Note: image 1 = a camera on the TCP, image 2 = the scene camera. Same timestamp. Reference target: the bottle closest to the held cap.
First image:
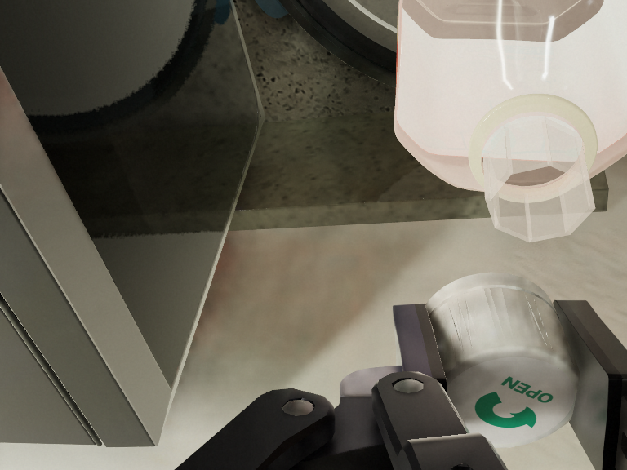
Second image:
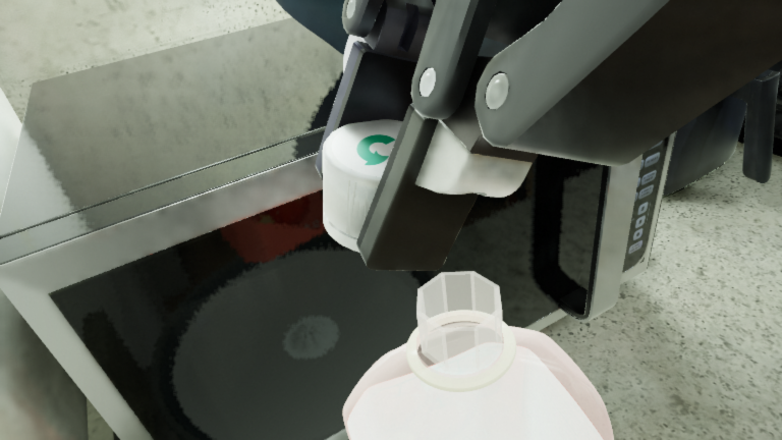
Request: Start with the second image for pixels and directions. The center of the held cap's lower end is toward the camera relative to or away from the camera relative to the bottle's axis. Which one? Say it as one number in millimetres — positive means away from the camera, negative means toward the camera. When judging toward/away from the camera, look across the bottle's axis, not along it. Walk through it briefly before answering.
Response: The second image: leading end at (383, 219), bottle at (458, 299)
The first image: leading end at (484, 324), bottle at (540, 203)
Let g be the gap along the axis, d the offset away from the second image's camera, and s the offset to the right in the second image
s ≈ -17.8 mm
In the second image it looks 22.1 mm out along the axis: 0.71 g + 0.7 d + 0.06 s = 22.1
In the first image it looks 25.7 mm out along the axis: 0.65 g - 0.41 d - 0.64 s = 25.7
Solving: g = 26.2 mm, d = 6.6 mm
Answer: 6.6
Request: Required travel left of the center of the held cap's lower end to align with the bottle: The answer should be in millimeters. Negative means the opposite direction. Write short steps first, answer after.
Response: Leading end at (383, 219), bottle at (458, 299)
Gap along the axis ≈ 26.0 mm
Pushed straight on, it lands at (395, 290)
Its miss has a component of 61.5 px left
Scale that way ≈ 3.44 px/mm
Offset = 61.5 / 3.44 = 17.9 mm
Answer: -17.9
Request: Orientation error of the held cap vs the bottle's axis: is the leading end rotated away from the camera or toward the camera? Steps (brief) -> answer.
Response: If it were straight, the held cap would be seen about 55° from end-on
It's seen about 50° from end-on
Its rear end leans 55 - 50 = 5° toward the camera, so its leading end points away from the camera
Answer: away
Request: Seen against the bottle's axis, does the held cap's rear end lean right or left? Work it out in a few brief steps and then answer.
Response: Leading end at (383, 219)
20 mm back along its center line: (386, 155)
If it were straight, that would be at (372, 153)
The difference has a component of 13.2 px right
At about 4.1 px/mm, that's 13.2 / 4.1 = 3.2 mm
Its rear end leans asin(3.2 / 20) = 9° that way, so its leading end points left
Answer: right
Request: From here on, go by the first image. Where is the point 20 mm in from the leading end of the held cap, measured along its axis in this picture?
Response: (500, 391)
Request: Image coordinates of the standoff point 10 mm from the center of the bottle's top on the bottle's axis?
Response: (543, 232)
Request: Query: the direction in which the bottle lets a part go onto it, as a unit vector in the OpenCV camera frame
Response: [0.14, -0.68, 0.72]
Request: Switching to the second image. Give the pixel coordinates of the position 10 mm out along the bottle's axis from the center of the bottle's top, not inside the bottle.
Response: (456, 273)
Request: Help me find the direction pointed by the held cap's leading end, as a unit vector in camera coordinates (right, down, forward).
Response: [-0.04, 0.77, 0.64]
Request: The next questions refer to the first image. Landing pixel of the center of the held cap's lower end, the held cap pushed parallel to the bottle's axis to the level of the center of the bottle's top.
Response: (481, 245)
